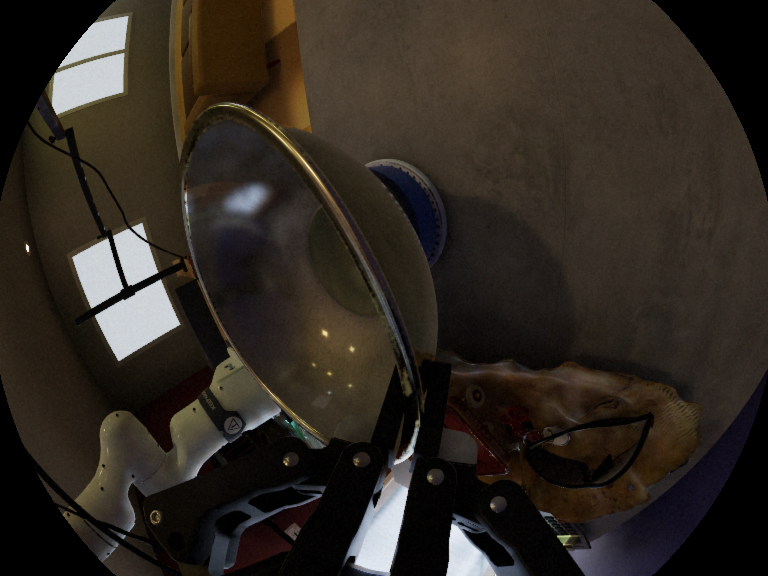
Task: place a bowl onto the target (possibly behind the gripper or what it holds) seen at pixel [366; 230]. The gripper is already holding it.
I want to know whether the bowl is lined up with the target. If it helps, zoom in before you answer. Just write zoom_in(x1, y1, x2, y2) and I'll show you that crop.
zoom_in(170, 50, 550, 430)
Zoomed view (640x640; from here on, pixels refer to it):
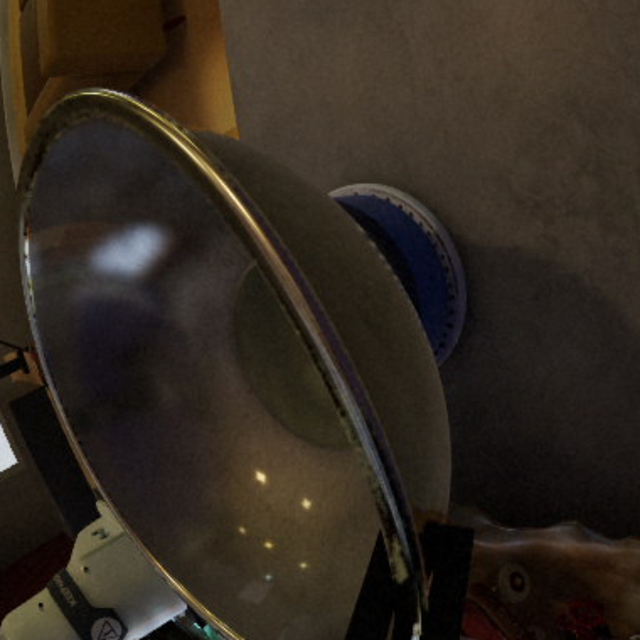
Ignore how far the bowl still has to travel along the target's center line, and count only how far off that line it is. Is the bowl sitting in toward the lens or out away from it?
in
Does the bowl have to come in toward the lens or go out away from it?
out
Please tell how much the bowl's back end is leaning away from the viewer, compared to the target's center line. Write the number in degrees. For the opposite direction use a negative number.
0
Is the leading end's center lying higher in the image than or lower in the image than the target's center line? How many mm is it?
lower, 15.4 mm
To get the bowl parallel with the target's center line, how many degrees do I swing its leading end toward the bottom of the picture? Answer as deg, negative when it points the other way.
+1
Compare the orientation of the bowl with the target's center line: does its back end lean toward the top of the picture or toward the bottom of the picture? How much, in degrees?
down, 1 degree
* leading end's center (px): (301, 357)
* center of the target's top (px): (331, 303)
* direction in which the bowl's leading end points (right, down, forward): [0.60, -0.43, 0.68]
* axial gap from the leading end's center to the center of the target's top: 35.4 mm
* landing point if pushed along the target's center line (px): (357, 329)
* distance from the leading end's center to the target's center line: 17.3 mm
